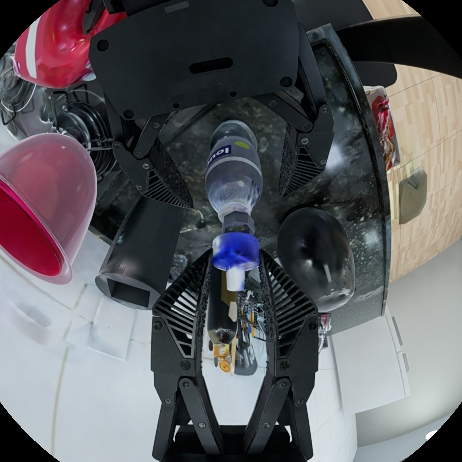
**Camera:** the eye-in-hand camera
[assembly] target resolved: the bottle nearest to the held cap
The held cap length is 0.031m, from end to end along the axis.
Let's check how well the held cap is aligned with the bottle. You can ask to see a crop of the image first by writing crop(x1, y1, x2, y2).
crop(170, 180, 310, 320)
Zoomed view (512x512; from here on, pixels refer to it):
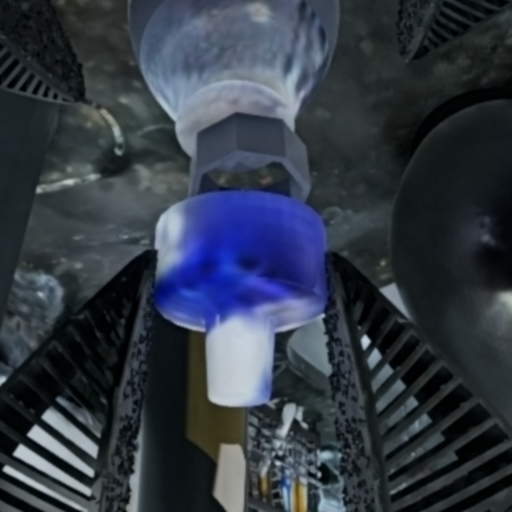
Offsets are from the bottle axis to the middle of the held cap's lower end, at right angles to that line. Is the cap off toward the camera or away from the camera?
toward the camera
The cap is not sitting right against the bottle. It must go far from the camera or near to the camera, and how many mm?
Far from the camera, by 6.0 mm.
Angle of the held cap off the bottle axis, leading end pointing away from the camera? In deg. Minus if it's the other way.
-16
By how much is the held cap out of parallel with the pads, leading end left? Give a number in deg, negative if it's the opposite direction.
0
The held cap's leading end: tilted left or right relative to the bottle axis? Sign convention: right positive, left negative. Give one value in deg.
1
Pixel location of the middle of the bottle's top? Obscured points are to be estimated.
(248, 196)
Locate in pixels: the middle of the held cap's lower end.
(240, 229)
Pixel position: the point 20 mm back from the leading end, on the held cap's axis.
(239, 336)
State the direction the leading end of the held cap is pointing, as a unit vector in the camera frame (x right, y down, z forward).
[0.02, -0.87, 0.50]
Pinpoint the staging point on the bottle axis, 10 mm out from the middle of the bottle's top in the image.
(249, 233)
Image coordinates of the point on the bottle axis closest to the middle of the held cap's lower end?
(250, 251)
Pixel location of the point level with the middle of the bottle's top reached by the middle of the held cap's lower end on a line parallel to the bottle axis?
(239, 174)
